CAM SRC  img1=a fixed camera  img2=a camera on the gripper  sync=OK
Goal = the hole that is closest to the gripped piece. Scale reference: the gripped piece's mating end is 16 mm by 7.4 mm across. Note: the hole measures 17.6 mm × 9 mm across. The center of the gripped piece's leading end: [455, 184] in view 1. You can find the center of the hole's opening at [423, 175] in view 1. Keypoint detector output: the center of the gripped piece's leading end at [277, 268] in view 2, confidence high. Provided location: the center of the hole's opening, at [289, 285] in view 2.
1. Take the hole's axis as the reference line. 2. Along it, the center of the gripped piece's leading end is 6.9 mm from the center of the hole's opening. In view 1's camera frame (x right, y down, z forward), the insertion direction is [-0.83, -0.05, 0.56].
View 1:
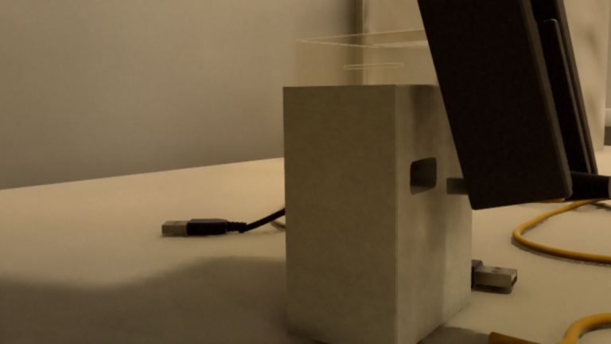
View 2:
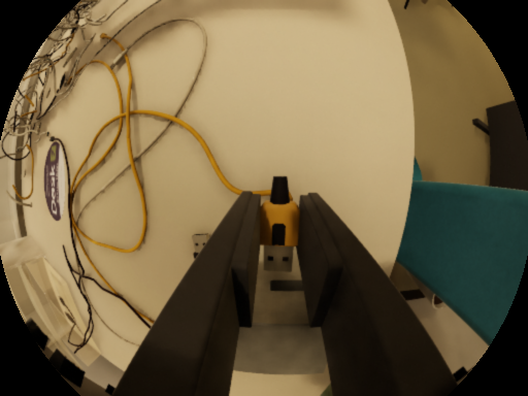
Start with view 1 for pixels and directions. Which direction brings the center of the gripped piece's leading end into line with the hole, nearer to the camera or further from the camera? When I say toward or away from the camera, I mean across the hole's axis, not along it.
nearer
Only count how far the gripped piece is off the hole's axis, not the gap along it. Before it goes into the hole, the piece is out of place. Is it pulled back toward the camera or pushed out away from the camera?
Pushed out
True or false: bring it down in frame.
False
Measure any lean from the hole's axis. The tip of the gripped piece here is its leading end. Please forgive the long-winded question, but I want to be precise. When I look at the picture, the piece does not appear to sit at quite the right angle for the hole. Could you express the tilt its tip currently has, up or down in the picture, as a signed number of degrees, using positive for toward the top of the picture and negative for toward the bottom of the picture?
-3°
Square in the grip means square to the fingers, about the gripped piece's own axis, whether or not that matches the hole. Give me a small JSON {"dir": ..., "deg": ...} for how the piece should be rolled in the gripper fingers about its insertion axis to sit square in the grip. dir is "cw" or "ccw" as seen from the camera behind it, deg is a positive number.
{"dir": "ccw", "deg": 6}
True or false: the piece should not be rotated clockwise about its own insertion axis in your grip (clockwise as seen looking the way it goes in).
True
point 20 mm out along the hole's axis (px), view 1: [496, 179]
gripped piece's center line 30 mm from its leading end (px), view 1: [570, 186]
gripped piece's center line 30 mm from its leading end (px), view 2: [279, 200]
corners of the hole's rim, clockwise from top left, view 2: [270, 279], [308, 279], [311, 290], [268, 290]
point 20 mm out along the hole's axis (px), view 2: [291, 242]
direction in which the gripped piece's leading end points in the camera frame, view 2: [0.00, 0.99, 0.17]
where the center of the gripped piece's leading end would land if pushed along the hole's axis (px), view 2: [277, 282]
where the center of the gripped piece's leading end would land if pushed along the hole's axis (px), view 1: [431, 182]
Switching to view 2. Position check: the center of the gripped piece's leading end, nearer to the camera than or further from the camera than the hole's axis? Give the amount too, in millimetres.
further, 2.6 mm
